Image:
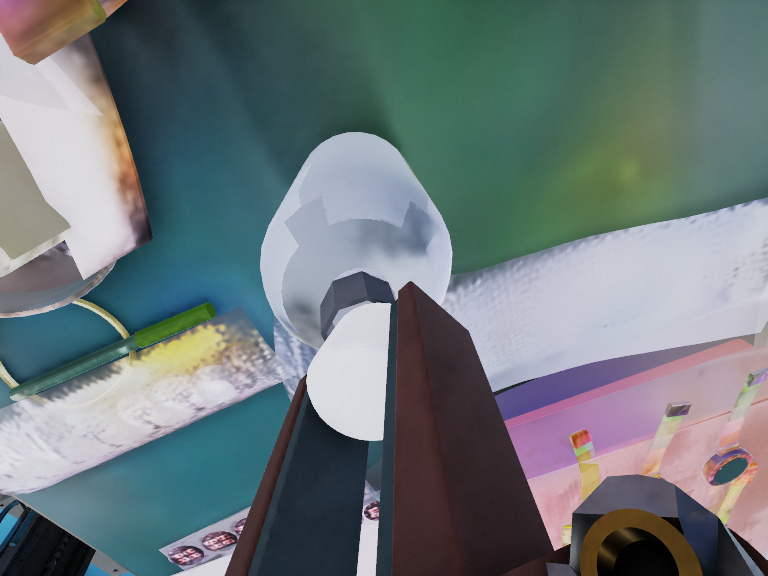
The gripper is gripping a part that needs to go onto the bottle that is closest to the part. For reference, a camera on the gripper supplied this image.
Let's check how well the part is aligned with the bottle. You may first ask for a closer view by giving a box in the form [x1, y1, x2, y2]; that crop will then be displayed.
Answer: [270, 250, 490, 470]
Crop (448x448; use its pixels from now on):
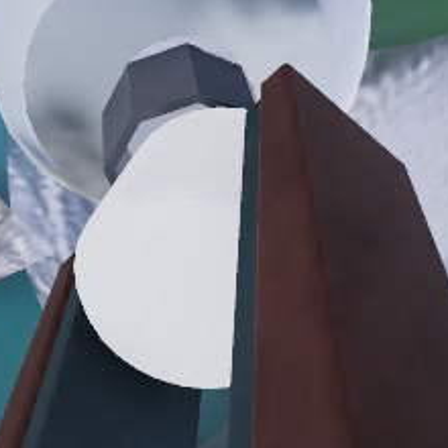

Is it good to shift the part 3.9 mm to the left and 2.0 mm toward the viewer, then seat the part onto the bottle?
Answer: No. Tilt the part's tail end 16 deg to the right and 7 deg away from the viewer, pivoting on its leading end. Then make that move, and push it straight on.
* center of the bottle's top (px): (192, 168)
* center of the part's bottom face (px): (230, 205)
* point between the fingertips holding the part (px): (224, 230)
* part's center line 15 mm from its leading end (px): (211, 278)
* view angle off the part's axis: 34 deg
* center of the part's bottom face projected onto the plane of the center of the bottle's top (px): (223, 174)
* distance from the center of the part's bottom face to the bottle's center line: 4.4 mm
